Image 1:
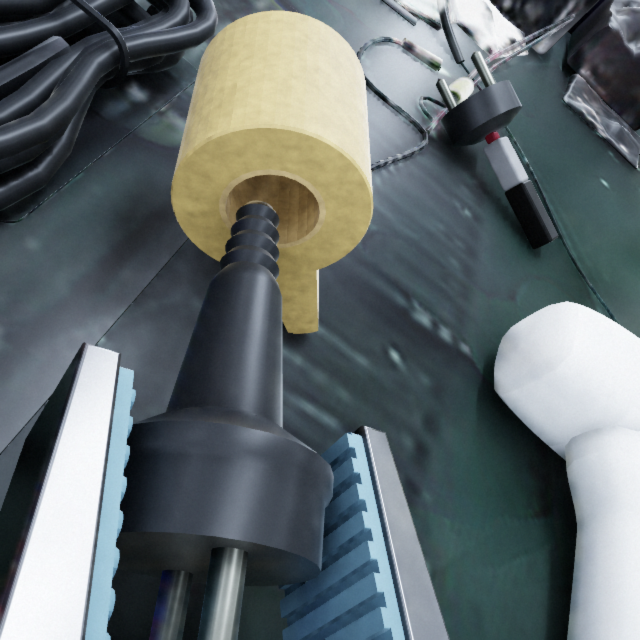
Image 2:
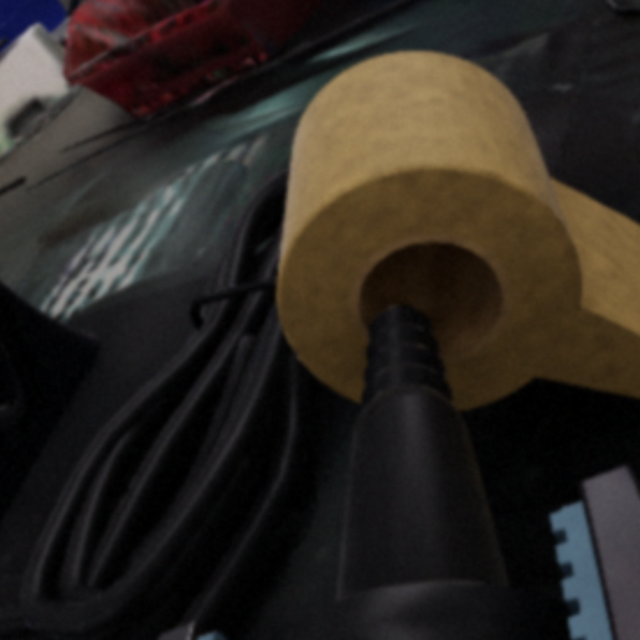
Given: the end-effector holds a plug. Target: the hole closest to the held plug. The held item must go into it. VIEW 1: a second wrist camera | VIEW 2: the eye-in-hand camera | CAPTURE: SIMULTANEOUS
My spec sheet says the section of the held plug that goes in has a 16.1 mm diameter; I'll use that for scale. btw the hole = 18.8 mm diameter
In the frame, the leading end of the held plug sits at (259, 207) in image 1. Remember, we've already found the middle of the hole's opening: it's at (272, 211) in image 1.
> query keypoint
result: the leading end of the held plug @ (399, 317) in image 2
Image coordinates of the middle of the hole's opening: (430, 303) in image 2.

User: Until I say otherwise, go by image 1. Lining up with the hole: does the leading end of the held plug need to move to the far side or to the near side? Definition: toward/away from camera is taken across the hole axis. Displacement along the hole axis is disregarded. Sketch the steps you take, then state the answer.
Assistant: Image 1: leading end at (259, 207), hole at (272, 211)
Image 2: leading end at (399, 317), hole at (430, 303)
Let g be the gap along the axis, d the offset away from image 1's camera, and s the offset to the right in image 1
s ≈ -2.7 mm
In image 1 it looks -0.5 mm out along the axis: 0.69 g + 0.72 d + 0.01 s = -0.5
In image 2 it looks -4.2 mm across the axis (right is positive): 0.73 d + 0.68 s = -4.2
Solving: g = 2.7 mm, d = -3.2 mm
So: far side

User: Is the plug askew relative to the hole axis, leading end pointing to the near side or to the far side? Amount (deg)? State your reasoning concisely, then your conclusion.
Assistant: If it were straight, the plug would be seen about 43° from end-on
It's seen about 47° from end-on
Its back end leans 47 - 43 = 4° to the far side, so its leading end points to the near side
So: 4 degrees to the near side

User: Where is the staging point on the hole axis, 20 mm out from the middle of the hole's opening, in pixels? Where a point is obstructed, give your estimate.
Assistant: (266, 288)

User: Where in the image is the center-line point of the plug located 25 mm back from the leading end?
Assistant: (241, 314)

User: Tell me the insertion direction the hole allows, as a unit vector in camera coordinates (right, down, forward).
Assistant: [0.01, -0.81, 0.59]

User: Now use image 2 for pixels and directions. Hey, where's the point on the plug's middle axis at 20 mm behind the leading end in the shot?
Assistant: (409, 431)

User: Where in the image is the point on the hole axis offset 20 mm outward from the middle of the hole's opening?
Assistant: (442, 404)

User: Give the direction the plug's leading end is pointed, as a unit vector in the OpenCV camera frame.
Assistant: [-0.01, -0.76, 0.65]

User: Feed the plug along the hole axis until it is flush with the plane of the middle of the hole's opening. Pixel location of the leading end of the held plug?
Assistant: (398, 304)

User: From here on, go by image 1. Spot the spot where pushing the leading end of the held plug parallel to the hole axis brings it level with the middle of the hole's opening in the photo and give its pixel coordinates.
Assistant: (260, 198)
